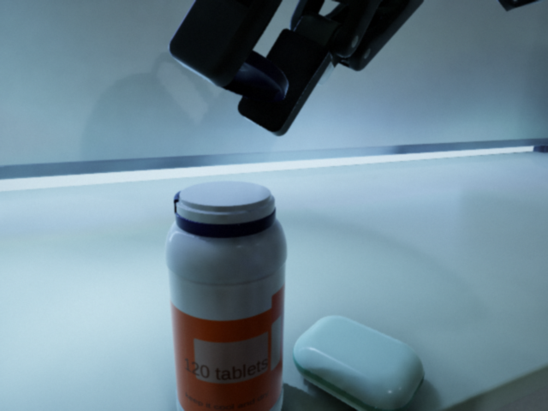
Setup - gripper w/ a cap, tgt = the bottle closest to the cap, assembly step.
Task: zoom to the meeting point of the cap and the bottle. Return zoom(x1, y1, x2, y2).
zoom(80, 30, 320, 270)
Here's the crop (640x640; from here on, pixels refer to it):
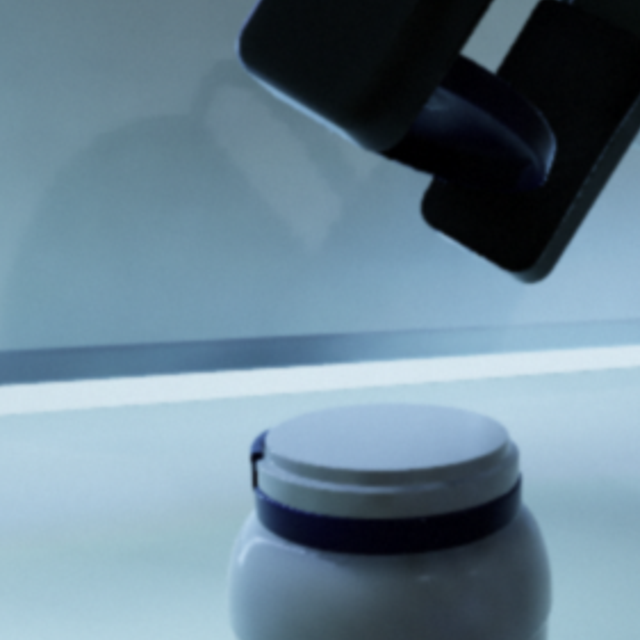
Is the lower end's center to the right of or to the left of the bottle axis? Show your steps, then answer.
Lower end at (400, 125), bottle at (388, 431)
Gap along the axis ≈ 41.8 mm
Pushed straight on, it lands at (403, 438)
Its miss has a component of 14.6 px right
Scale that way ≈ 7.03 px/mm
Offset = 14.6 / 7.03 = 2.1 mm
So: Right
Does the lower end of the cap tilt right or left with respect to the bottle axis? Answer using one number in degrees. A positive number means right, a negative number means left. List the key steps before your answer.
Lower end at (400, 125)
10 mm back along its center line: (427, 52)
If it were straight, that would be at (399, 40)
The difference has a component of 28.3 px right
At about 7.94 px/mm, that's 28.3 / 7.94 = 3.6 mm
Its rear end leans asin(3.6 / 10) = 21° that way, so its lower end points left
So: -21
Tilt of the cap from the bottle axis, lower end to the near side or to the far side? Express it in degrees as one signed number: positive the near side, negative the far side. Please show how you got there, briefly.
If it were straight, the cap would be seen about 91° from end-on
It's seen about 107° from end-on
Its rear end leans 107 - 91 = 16° to the far side, so its lower end points to the near side
So: 16
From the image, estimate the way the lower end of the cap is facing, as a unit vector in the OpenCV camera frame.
[-0.34, 0.94, -0.02]
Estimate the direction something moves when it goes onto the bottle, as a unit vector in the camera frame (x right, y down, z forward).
[-0.03, 0.95, 0.31]
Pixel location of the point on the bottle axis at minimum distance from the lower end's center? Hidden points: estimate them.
(383, 125)
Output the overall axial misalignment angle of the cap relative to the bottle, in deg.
27°
